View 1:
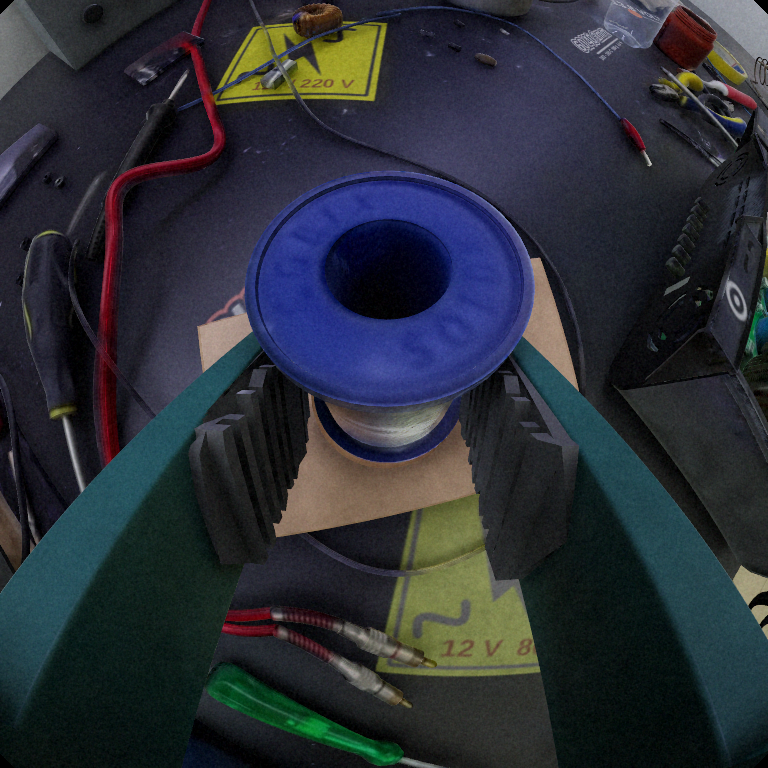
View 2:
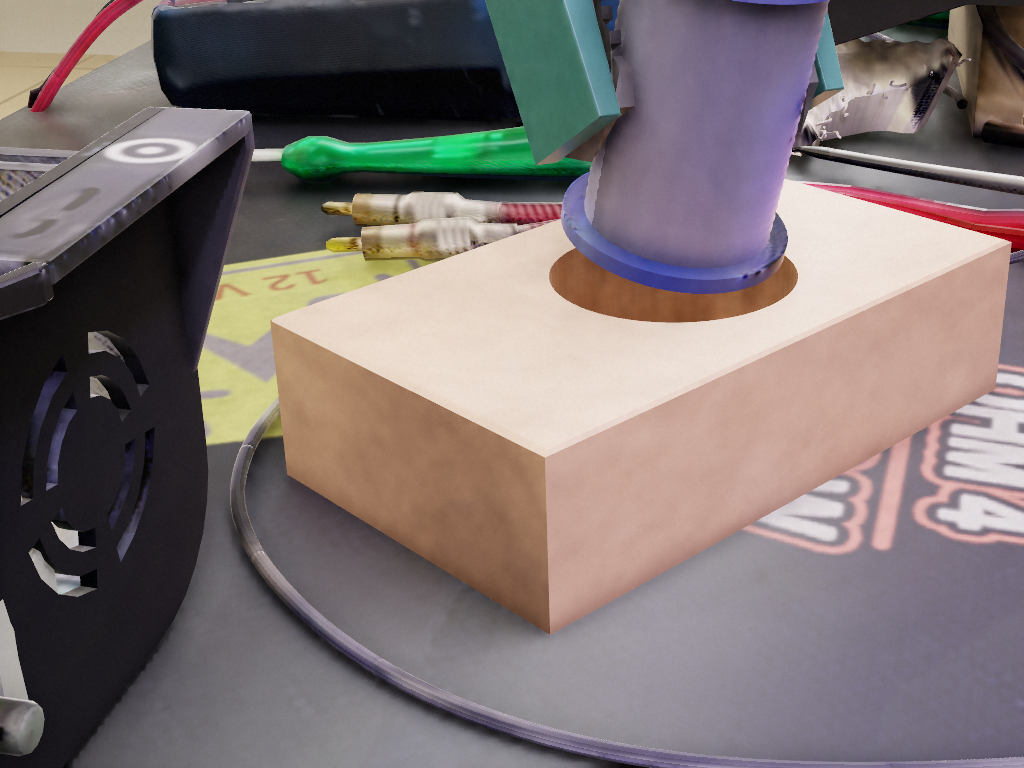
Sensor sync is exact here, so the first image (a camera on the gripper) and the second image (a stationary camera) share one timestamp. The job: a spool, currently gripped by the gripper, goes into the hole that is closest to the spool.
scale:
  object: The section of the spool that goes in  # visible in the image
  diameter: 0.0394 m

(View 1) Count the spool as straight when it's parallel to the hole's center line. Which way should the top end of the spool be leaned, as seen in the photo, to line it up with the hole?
Right
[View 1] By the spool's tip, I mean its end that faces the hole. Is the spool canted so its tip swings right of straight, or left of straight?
Right
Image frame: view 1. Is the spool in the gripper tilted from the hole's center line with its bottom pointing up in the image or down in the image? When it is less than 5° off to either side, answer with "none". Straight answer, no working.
Down
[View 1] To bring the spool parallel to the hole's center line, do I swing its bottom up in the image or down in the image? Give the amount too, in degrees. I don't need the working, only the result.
Up, 14°
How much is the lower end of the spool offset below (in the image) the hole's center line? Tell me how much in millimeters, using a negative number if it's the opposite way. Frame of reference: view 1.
-0.1
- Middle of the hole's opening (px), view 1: x=387, y=392
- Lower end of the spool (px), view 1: x=389, y=389
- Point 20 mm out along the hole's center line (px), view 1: x=391, y=385
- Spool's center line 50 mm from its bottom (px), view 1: x=387, y=270
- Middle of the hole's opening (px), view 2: x=672, y=272
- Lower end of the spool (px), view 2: x=672, y=229
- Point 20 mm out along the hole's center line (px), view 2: x=673, y=163
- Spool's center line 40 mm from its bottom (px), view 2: x=720, y=14
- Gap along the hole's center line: 8.1 mm
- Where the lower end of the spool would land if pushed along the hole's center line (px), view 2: x=672, y=273
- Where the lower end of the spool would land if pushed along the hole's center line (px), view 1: x=387, y=392
